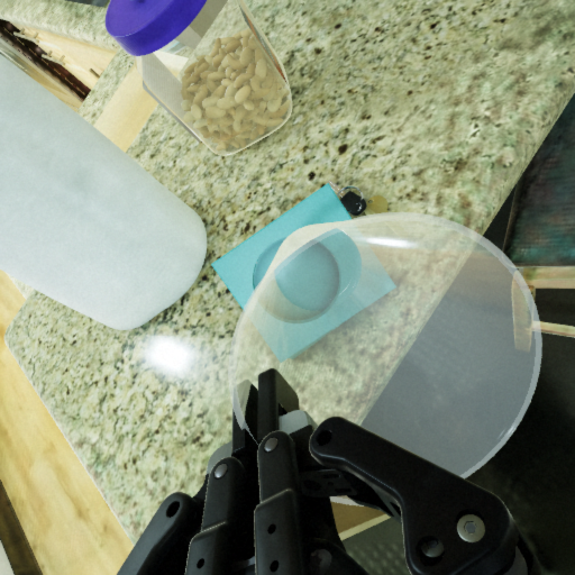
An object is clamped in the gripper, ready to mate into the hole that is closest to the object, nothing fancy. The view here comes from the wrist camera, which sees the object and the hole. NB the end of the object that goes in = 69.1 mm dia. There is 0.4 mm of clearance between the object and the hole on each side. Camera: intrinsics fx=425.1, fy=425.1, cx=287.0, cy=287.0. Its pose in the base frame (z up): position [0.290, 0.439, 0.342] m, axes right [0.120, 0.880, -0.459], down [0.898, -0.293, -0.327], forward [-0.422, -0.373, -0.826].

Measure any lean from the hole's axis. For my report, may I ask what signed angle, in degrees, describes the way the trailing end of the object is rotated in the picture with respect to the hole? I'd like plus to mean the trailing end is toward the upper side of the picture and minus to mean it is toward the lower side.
-6°

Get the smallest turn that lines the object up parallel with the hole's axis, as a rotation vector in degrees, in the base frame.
[3, -7, 1]

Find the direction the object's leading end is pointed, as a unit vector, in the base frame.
[-0.63, -0.35, -0.69]

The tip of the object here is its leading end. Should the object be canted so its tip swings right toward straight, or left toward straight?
Right

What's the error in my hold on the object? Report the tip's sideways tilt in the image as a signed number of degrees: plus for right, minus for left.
-4°

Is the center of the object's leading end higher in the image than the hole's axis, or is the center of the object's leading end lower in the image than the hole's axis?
Higher

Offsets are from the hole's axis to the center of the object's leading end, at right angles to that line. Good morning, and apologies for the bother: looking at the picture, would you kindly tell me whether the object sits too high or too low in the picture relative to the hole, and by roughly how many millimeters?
Too high, by 10.7 mm
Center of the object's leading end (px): (317, 267)
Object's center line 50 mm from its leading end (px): (327, 282)
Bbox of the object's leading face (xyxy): [277, 226, 357, 306]
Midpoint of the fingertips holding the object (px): (265, 390)
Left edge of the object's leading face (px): (276, 268)
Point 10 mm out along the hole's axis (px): (296, 282)

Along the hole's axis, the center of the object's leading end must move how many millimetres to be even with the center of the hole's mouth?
Can't tell exactly when looking along the axis: probably 0 to 13 mm. A side view would settle it.
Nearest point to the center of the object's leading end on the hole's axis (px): (296, 281)
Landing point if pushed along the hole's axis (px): (317, 266)
